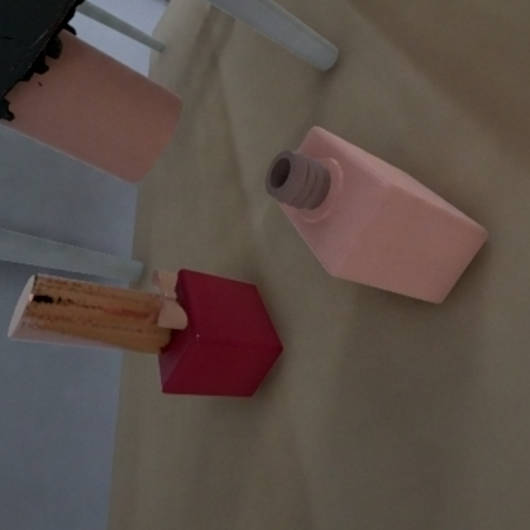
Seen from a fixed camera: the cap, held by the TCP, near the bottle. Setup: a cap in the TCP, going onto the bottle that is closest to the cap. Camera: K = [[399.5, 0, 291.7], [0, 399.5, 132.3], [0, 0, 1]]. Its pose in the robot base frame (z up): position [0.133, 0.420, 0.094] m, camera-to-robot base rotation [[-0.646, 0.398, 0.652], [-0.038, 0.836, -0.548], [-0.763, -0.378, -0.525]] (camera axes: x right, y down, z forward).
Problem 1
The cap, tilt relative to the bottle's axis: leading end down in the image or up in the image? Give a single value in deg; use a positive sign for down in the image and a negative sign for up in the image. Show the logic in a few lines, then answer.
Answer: Leading end at (153, 138)
10 mm back along its center line: (97, 109)
If it were straight, that would be at (94, 115)
The difference has a component of 6.5 px up in the image
At about 6.3 px/mm, that's 6.5 / 6.3 = 1.0 mm
Its tail end leans asin(1.0 / 10) = 6° that way, so its leading end points down in the image
=> 6
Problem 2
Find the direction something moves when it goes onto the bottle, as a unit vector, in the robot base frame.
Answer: [0.00, 0.00, -1.00]
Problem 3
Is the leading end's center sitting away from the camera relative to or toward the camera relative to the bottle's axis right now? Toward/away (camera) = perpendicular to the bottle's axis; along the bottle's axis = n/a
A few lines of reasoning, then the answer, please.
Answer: Leading end at (153, 138), bottle at (280, 172)
Gap along the axis ≈ 25.9 mm
Pushed straight on, it lands at (271, 184)
Its miss has a component of 3.5 px away from the camera
Scale that way ≈ 2.58 px/mm
Offset = 3.5 / 2.58 = 1.4 mm
=> away
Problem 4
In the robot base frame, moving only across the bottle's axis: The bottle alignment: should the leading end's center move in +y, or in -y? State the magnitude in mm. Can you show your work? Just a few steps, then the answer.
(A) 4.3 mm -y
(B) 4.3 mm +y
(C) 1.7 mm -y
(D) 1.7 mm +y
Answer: Move down in the image ≈ -2.9 mm, along [0.53, 0.85, 0.00]
Move away from the camera ≈ -1.4 mm, along [0.85, -0.53, 0.00]
y: -2.9 × 0.85 + -1.4 × -0.53 = -1.7 mm
=> C
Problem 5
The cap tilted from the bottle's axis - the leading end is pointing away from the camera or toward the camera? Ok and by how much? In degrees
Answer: away, 1°
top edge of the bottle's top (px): (289, 149)
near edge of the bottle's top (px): (293, 177)
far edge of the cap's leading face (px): (142, 132)
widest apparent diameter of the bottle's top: 50 px
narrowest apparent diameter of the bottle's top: 27 px
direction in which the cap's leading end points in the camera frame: [0.71, 0.47, 0.52]
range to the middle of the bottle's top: 8.3 cm
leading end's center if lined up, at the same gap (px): (162, 123)
